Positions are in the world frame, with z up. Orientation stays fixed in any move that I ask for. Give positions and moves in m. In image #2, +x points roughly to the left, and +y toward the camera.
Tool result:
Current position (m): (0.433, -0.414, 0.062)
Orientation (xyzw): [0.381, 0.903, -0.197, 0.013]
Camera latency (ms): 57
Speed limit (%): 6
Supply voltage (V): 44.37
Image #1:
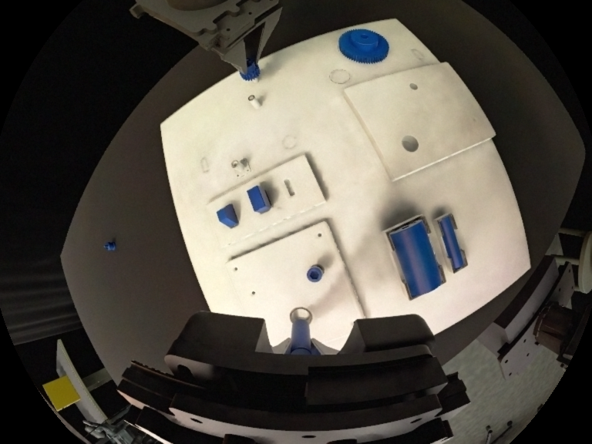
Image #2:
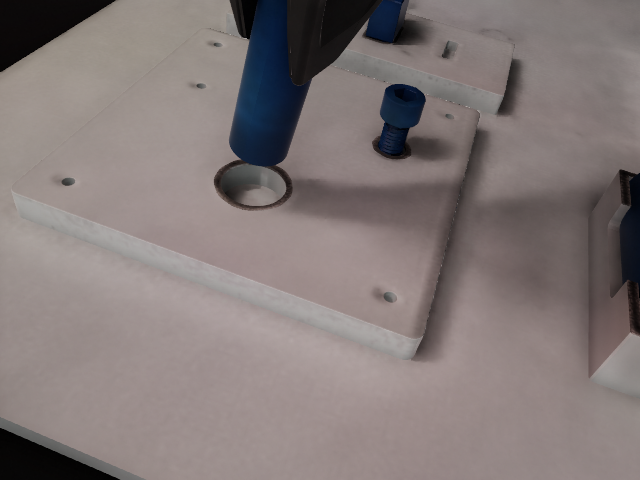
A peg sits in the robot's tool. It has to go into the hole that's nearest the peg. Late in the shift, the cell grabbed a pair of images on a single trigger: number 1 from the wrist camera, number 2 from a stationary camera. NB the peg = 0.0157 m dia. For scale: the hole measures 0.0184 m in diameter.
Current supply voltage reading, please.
44.37 V
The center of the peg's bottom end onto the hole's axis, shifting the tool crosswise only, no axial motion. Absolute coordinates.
(0.433, -0.417, 0.062)
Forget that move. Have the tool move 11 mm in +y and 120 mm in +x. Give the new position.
(0.553, -0.403, 0.062)
